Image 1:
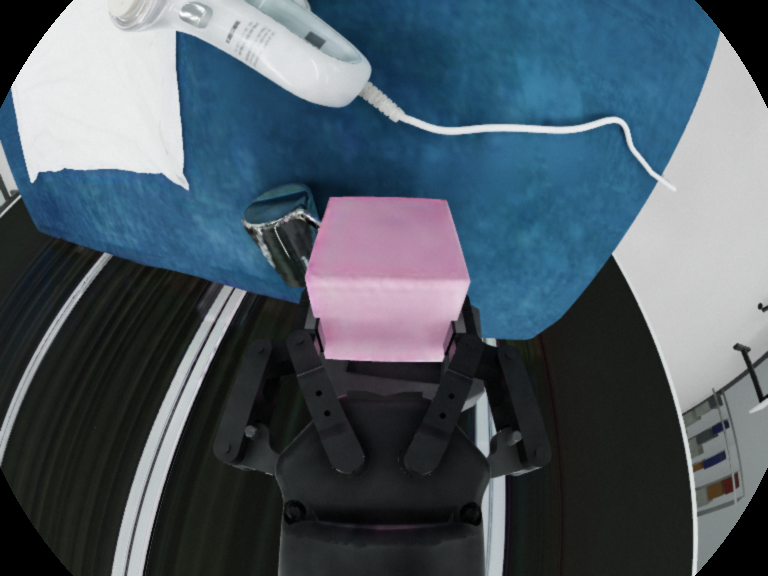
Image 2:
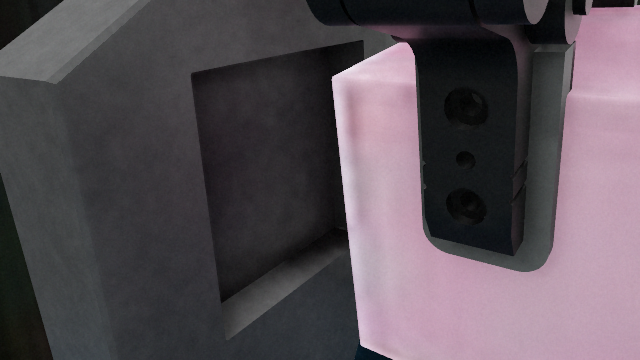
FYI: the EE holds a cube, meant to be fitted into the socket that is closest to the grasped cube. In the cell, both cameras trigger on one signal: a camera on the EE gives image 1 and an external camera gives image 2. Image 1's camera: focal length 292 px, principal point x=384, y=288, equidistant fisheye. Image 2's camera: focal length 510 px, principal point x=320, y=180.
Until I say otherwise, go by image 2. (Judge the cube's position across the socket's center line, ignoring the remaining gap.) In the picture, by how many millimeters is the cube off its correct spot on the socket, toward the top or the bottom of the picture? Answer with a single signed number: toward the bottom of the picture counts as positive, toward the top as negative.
-9 mm
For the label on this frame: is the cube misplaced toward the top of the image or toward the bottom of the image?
Top
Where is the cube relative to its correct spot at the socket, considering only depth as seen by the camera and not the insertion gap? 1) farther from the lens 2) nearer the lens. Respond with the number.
1
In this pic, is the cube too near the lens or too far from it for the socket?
Too far
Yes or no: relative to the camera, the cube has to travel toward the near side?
Yes
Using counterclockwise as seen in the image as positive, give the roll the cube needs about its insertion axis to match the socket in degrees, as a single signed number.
-7
